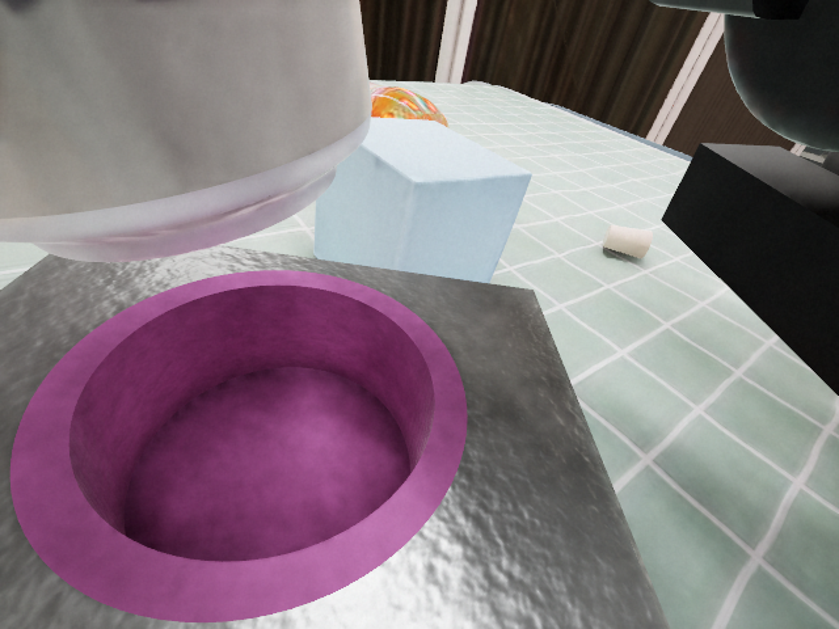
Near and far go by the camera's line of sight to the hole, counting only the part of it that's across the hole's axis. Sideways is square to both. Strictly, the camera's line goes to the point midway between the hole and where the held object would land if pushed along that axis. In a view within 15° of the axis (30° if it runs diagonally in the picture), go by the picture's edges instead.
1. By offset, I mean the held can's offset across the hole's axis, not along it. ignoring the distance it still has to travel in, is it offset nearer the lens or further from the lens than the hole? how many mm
further from the lens, 18.9 mm

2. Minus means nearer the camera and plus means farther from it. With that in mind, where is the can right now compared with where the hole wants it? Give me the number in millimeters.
+18.9 mm

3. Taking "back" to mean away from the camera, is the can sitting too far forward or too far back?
too far back

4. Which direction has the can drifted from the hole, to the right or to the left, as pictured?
It has drifted to the left.

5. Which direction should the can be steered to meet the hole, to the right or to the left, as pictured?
It should be steered to the right.

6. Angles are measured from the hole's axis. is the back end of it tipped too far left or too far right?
left

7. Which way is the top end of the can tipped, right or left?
It's tipped left.
